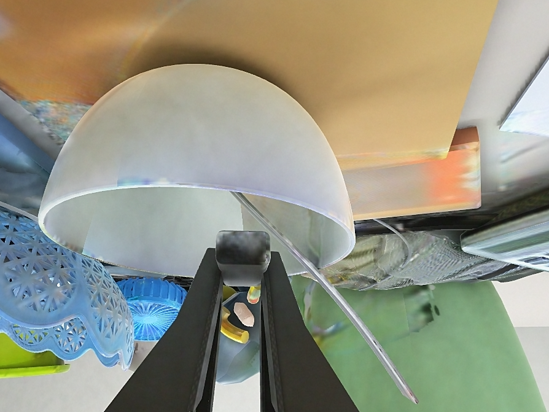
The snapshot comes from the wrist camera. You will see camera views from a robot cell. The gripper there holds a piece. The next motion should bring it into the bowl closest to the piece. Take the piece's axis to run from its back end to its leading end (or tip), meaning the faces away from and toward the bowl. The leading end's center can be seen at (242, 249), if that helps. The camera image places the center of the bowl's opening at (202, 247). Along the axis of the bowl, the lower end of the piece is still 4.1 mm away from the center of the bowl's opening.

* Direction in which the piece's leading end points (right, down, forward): [0.02, -0.96, 0.27]
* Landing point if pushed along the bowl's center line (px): (243, 236)
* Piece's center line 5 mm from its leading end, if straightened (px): (242, 264)
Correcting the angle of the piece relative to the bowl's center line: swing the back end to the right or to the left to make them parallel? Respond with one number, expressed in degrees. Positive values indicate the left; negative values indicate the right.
1
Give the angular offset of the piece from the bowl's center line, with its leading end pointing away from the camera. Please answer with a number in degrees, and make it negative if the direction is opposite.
-4
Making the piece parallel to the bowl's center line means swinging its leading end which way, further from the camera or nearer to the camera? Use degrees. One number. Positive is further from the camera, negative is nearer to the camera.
4
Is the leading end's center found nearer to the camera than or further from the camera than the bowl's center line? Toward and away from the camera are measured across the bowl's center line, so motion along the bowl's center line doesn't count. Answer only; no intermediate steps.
Nearer
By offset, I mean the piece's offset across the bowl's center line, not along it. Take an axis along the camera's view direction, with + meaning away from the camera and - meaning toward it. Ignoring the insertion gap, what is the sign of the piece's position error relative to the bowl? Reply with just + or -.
-
